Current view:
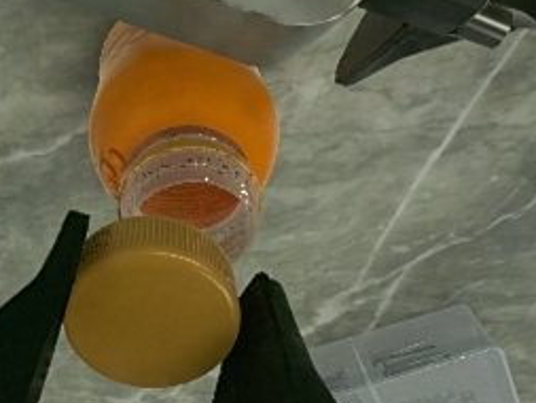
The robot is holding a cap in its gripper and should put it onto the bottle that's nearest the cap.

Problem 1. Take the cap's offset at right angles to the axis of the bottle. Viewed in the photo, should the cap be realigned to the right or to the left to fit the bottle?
Right
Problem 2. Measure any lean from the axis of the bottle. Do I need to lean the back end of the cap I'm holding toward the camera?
No.
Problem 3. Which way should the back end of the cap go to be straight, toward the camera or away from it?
Away from the camera, by 7°.
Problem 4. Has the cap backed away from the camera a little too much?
Yes
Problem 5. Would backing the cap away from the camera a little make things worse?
Yes
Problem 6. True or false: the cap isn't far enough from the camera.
False
